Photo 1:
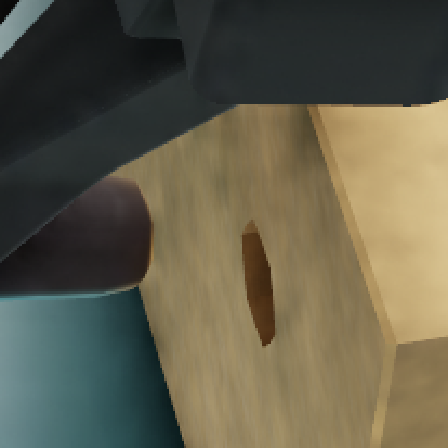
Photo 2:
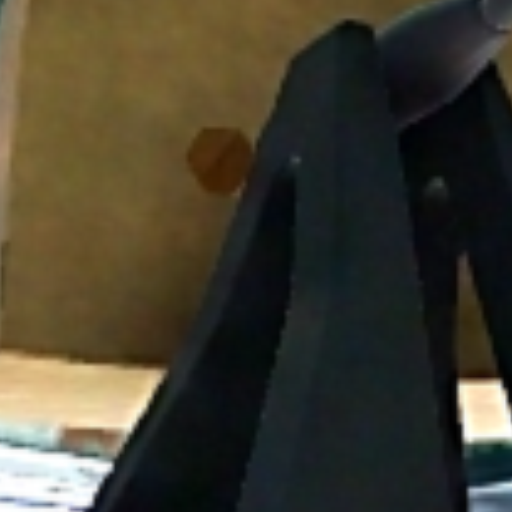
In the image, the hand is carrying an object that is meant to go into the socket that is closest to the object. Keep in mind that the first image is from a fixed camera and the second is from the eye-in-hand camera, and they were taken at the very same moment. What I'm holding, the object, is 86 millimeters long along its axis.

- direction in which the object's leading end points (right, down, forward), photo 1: [0.95, -0.03, 0.32]
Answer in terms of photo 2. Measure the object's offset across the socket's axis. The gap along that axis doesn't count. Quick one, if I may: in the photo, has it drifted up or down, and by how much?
Down, 0.6 mm
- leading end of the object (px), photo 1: [144, 234]
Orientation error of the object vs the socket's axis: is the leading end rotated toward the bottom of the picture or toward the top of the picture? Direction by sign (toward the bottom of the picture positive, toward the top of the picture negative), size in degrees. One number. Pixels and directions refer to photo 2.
-7
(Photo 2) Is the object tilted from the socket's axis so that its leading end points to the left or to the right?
left
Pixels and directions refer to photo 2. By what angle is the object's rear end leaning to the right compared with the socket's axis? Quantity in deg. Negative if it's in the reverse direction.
+2
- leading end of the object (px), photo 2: [284, 150]
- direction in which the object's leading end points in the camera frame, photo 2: [-0.41, 0.38, 0.83]
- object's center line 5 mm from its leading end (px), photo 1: [85, 236]
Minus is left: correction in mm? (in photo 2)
-6.0 mm
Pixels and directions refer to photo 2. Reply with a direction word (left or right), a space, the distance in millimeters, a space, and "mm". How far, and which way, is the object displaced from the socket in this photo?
right 6.0 mm
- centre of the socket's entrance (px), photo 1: [258, 283]
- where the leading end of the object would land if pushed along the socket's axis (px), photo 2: [264, 171]
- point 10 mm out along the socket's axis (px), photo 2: [246, 133]
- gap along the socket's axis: 8.1 mm
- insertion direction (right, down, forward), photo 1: [0.96, -0.14, 0.25]
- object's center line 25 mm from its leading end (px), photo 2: [367, 96]
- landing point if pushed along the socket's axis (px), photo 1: [241, 219]
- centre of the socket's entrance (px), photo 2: [223, 160]
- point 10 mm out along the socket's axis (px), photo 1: [138, 302]
